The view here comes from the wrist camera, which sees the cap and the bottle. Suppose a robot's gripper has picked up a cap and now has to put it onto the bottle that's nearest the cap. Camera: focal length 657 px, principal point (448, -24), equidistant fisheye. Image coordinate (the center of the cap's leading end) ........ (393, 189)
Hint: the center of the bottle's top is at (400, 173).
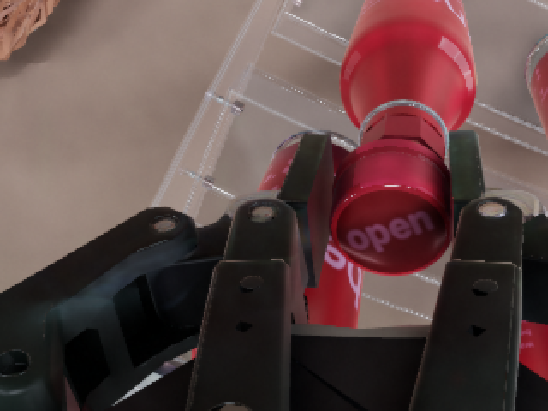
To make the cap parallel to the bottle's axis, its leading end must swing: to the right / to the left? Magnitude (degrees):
Right, 1°
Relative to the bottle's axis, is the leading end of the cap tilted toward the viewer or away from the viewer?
Toward
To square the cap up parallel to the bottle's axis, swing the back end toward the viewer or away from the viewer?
Toward
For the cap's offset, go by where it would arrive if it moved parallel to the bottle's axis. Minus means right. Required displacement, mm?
-1.6 mm
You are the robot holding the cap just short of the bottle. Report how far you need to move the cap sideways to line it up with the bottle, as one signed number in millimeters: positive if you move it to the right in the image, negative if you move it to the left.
+1.6 mm
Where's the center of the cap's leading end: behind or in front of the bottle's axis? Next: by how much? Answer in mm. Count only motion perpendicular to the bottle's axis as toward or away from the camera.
In front, 2.8 mm
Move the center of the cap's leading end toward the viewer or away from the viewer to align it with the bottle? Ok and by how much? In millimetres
Away, 2.8 mm
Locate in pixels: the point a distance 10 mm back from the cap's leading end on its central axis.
(392, 213)
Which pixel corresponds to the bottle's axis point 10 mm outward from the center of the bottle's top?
(399, 192)
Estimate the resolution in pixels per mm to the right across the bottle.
3.8
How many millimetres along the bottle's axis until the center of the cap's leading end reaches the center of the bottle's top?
13.4 mm
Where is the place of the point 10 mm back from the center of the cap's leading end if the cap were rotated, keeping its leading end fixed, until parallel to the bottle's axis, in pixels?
(391, 211)
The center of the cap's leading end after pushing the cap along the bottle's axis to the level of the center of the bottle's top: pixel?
(395, 163)
